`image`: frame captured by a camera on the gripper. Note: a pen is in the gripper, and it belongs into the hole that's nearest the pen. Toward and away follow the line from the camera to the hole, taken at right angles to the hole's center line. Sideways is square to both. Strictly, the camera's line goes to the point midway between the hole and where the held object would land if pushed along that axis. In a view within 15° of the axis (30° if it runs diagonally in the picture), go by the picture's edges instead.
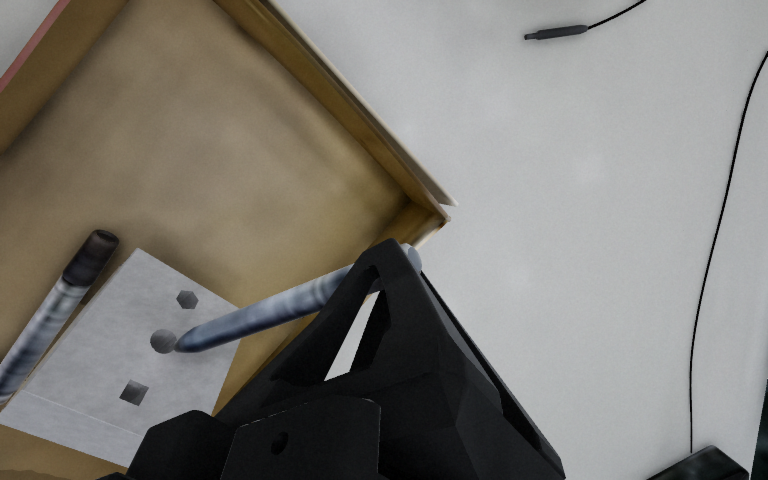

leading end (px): x=179, y=346
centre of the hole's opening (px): x=163, y=341
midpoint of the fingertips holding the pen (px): x=391, y=259
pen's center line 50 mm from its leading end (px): x=238, y=324
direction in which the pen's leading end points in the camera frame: [-0.81, 0.34, 0.48]
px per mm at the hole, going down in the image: 1.9

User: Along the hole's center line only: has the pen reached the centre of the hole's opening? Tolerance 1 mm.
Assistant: no
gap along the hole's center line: 9.0 mm
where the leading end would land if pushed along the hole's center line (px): x=171, y=352
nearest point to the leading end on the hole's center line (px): x=171, y=334
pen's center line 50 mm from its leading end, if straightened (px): x=230, y=306

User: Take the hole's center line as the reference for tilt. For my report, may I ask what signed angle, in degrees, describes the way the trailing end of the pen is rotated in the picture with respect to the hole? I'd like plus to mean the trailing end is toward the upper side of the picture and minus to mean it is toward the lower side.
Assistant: -10°

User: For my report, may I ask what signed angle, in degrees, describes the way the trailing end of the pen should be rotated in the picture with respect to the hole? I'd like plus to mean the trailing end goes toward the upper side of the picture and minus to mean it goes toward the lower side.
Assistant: +10°
